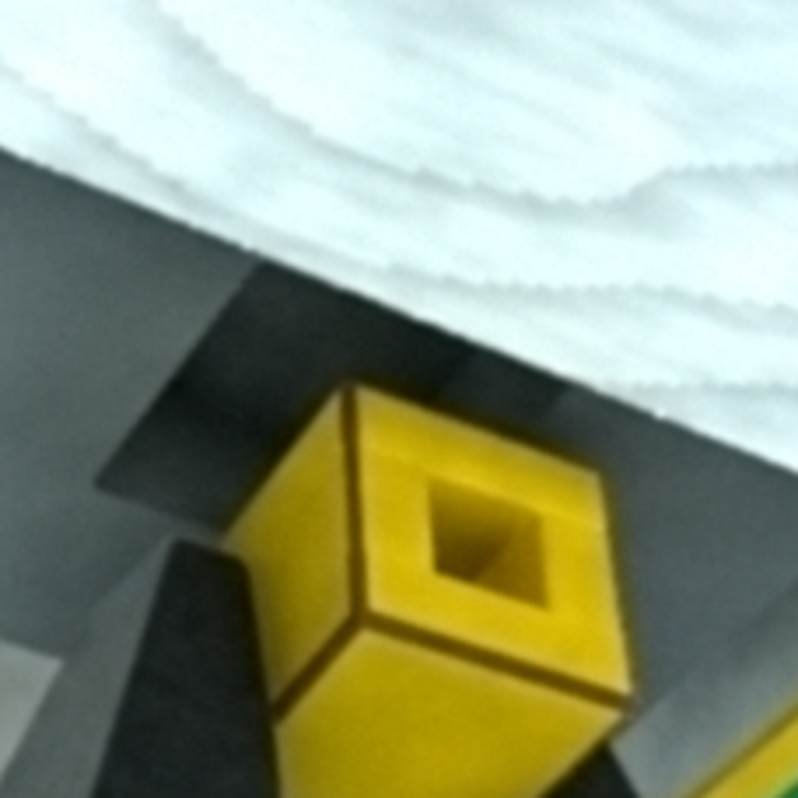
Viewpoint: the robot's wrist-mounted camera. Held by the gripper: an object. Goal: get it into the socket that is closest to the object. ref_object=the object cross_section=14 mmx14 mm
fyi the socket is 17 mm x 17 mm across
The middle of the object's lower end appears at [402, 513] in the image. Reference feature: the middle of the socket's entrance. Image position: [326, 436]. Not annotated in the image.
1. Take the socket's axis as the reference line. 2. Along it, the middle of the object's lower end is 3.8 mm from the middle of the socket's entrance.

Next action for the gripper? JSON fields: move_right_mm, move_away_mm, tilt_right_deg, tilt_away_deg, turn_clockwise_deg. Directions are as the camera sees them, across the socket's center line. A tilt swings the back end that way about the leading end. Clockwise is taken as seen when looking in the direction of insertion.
{"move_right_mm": -3.3, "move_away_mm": -1.8, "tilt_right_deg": 1, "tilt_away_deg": 0, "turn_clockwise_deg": 2}
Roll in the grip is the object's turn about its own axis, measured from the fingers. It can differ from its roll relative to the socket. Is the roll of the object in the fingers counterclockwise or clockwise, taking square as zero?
Counterclockwise
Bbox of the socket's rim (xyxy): [87, 257, 573, 589]
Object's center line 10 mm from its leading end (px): [414, 680]
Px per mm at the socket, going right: 20.9
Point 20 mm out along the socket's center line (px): [351, 778]
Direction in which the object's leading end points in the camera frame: [-0.02, -0.75, 0.66]
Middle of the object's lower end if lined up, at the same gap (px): [330, 495]
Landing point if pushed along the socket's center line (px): [396, 455]
